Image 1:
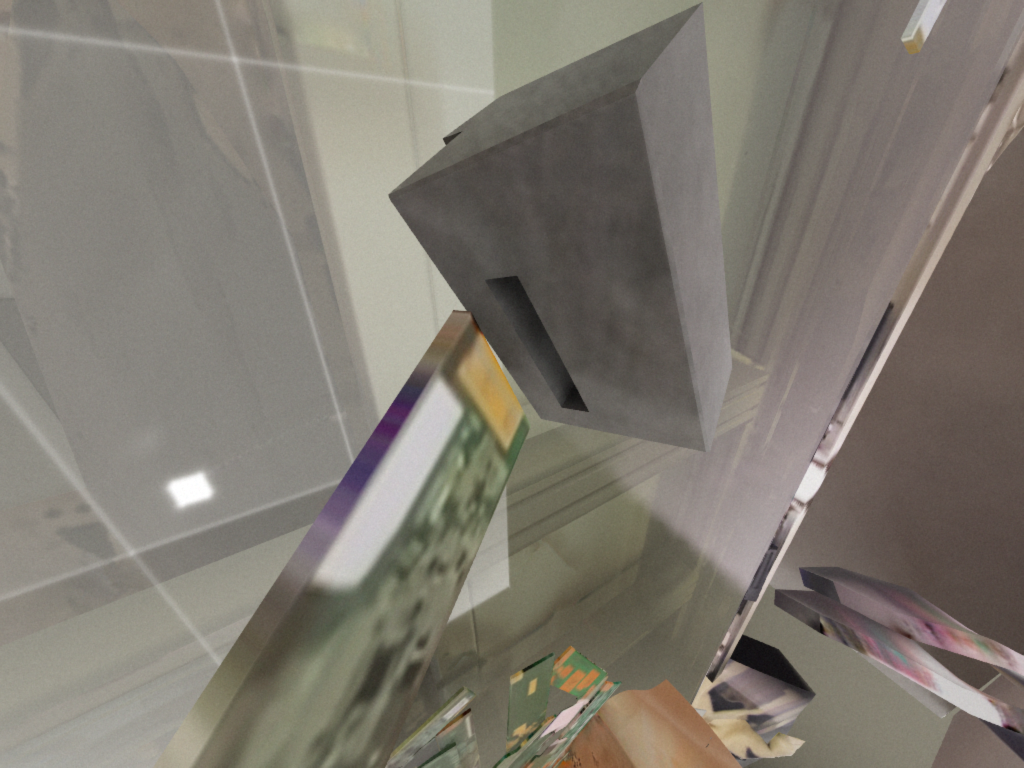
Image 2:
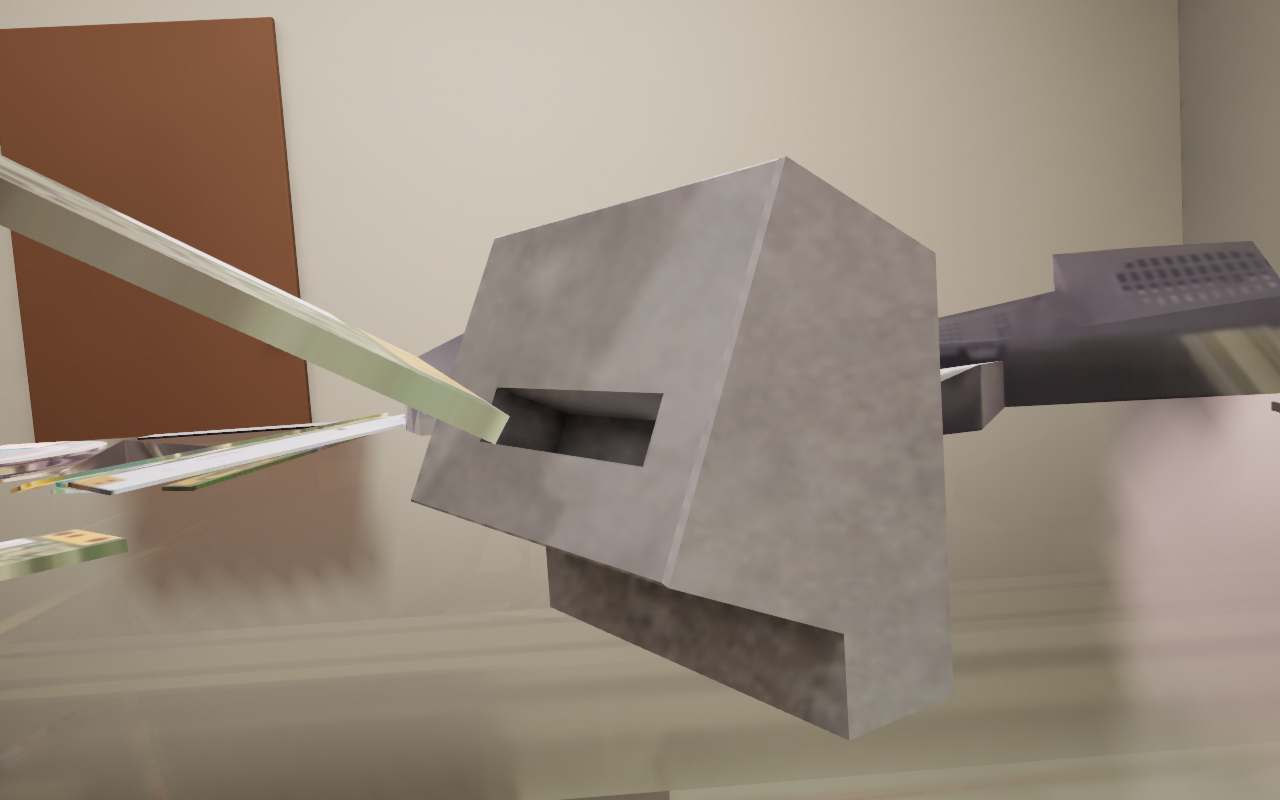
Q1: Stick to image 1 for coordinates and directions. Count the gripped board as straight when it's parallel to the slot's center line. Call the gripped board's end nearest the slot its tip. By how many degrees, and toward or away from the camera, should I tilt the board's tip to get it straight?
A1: 2 degrees, toward the camera.

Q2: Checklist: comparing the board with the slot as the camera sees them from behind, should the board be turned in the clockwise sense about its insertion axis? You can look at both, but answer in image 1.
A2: No

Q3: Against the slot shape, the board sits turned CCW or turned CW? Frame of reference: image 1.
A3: CW

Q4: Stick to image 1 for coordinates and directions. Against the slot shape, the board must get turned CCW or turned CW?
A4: CCW

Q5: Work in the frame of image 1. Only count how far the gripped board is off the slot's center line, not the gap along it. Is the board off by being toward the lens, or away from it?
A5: Toward the lens, 5 mm.

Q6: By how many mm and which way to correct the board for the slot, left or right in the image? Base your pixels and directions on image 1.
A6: 6 mm right

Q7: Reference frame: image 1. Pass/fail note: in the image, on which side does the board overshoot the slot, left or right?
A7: Left

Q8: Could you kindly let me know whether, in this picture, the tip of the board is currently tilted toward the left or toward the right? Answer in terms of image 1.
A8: The tip is tilted toward the left.

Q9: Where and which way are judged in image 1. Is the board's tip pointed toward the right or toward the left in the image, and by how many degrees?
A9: Toward the left, 5°
